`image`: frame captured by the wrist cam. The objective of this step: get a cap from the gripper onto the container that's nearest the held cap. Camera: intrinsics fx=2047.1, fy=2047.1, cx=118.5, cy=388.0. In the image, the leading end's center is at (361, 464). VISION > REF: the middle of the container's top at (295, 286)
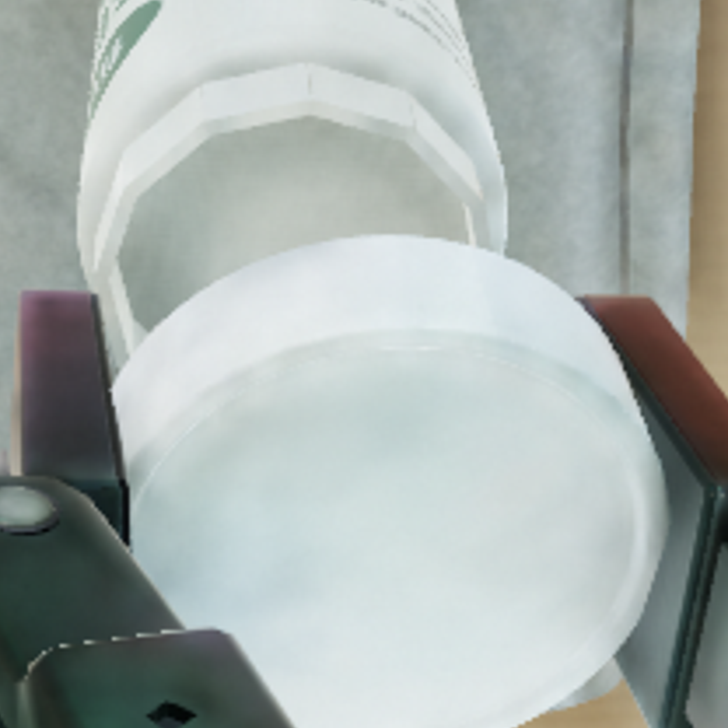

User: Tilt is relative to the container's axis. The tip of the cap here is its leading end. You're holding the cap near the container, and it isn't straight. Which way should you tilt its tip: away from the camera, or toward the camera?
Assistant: away
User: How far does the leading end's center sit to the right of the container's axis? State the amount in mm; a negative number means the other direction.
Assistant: 3.6
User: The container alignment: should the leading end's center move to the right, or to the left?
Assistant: Left
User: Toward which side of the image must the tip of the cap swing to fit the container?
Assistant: Right
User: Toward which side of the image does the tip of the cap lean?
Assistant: Left
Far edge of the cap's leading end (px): (383, 659)
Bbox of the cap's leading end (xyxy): [90, 233, 631, 661]
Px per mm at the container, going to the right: 11.3
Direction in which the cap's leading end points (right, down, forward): [-0.05, -0.58, 0.81]
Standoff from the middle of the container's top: 29.3 mm
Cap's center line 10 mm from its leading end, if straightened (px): (372, 540)
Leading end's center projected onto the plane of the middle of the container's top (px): (335, 281)
